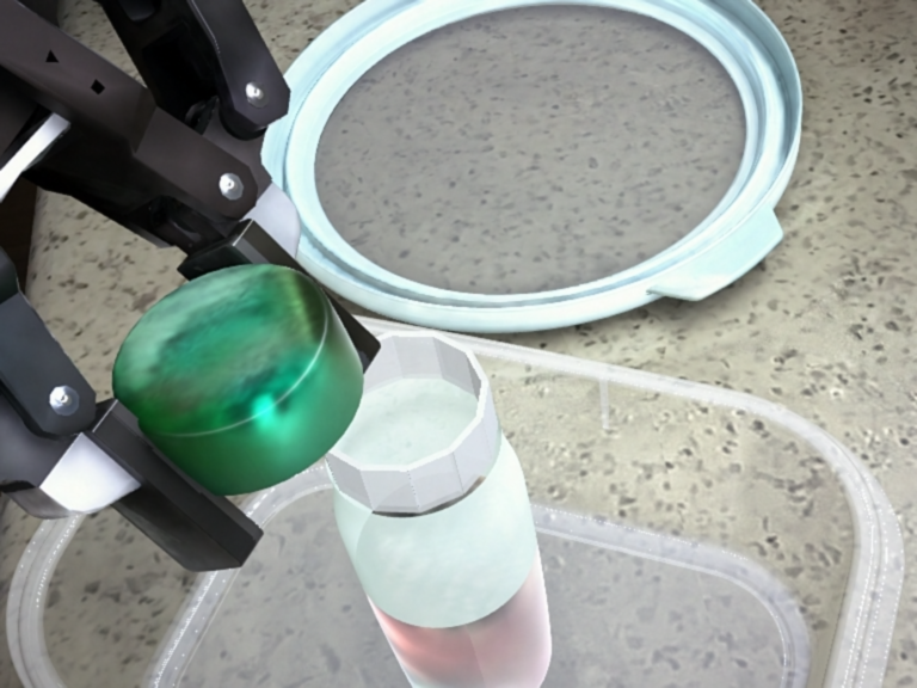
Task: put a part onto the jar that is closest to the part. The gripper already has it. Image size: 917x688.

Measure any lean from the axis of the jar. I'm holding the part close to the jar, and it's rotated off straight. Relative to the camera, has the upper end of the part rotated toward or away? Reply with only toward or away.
away

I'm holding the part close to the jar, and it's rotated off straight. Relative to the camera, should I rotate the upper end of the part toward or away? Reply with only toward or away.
toward

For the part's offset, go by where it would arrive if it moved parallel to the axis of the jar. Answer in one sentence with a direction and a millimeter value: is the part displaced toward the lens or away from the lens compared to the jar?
It is displaced 6 mm toward the lens.

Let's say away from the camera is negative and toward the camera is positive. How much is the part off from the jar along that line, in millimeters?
+6 mm

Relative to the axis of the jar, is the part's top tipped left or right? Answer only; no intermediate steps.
left

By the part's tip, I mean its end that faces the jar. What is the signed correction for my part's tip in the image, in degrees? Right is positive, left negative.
-6°

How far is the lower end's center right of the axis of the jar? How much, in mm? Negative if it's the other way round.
-26

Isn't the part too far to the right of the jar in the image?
No

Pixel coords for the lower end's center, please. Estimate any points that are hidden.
(256,405)

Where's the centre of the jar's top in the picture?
(398,398)

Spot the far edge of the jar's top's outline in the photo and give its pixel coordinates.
(374,336)

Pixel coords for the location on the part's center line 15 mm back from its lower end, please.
(224,352)

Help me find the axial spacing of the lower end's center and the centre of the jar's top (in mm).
19 mm

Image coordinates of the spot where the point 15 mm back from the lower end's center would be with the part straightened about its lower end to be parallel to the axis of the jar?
(234,353)

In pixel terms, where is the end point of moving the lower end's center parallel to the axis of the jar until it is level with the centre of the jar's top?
(281,466)
